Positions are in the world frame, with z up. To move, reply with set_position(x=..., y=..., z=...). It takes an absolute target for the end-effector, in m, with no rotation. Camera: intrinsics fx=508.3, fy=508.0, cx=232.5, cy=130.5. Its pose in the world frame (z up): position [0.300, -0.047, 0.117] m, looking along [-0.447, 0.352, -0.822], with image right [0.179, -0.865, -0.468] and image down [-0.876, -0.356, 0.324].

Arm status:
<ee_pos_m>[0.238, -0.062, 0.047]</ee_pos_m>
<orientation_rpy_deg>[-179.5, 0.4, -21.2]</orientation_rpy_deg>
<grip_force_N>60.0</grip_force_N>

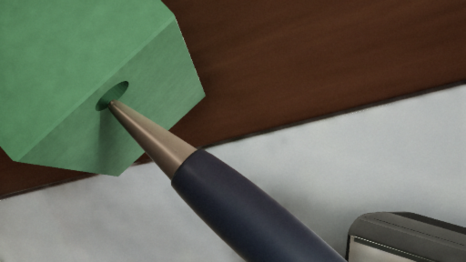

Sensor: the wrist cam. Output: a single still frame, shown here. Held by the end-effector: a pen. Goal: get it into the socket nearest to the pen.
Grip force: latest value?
60.0 N
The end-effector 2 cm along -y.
set_position(x=0.238, y=-0.082, z=0.047)
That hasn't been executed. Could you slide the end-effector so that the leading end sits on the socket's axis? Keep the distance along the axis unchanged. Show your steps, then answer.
Now at [0.238, -0.062, 0.047]
Move by [0.000, 0.000, -0.002]
x: 0.238 + 0.000 = 0.238
y: -0.062 + 0.000 = -0.062
z: 0.047 - 0.002 = 0.045
Answer: set_position(x=0.238, y=-0.062, z=0.045)
